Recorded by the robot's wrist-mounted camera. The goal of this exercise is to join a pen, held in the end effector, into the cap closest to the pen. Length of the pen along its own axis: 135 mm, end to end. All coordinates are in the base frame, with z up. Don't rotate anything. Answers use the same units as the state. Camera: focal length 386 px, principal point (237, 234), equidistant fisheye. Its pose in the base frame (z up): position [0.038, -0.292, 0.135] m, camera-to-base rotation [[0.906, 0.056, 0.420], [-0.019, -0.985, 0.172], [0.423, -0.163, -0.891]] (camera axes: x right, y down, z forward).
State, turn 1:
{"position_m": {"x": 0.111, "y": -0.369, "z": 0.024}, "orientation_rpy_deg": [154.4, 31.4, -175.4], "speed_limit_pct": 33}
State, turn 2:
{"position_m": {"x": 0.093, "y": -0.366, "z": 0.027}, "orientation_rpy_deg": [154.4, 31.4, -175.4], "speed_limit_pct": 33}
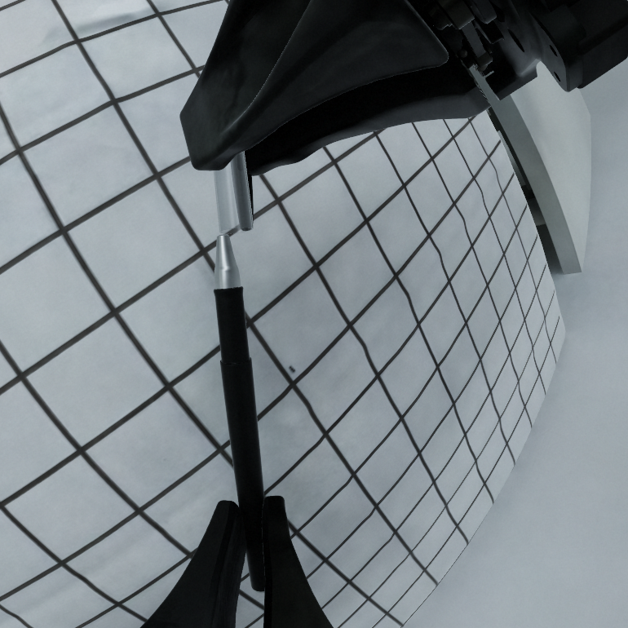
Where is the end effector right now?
{"x": 0.093, "y": -0.366, "z": 0.027}
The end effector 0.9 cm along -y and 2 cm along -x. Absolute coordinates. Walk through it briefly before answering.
Now at {"x": 0.093, "y": -0.366, "z": 0.027}
Move by {"x": -0.020, "y": -0.009, "z": 0.000}
x: 0.093 - 0.020 = 0.073
y: -0.366 - 0.009 = -0.375
z: 0.027 + 0.000 = 0.027
=> {"x": 0.073, "y": -0.375, "z": 0.027}
